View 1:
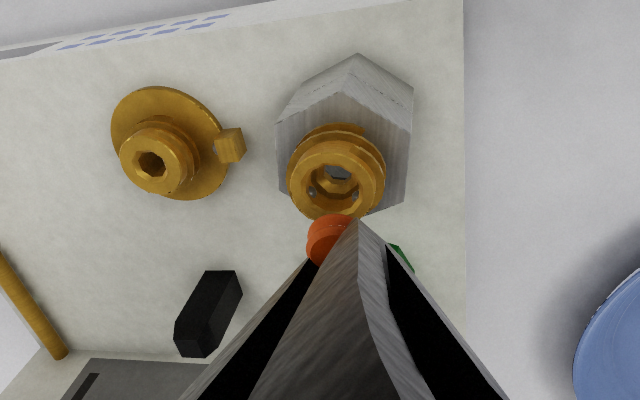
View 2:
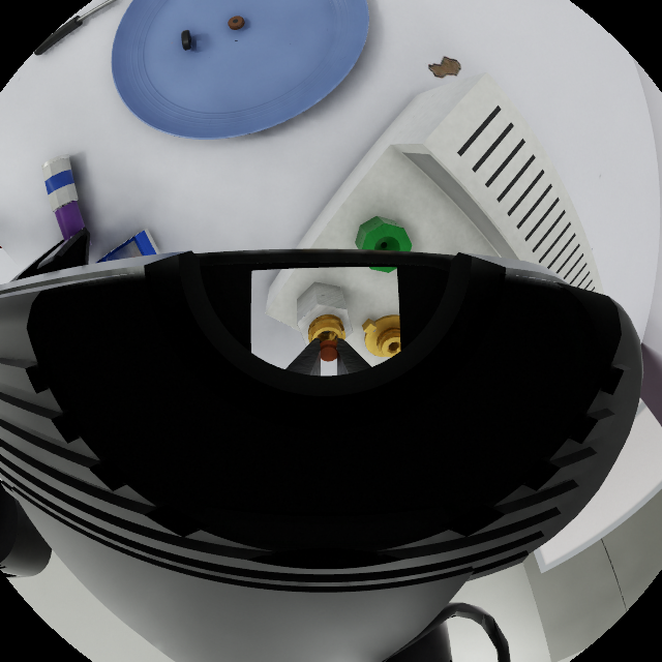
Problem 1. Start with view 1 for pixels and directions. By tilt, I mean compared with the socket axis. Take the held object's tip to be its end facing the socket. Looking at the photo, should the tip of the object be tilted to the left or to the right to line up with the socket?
To the right.
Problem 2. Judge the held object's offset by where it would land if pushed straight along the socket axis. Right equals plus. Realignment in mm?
-3.7 mm
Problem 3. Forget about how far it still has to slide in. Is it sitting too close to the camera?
No
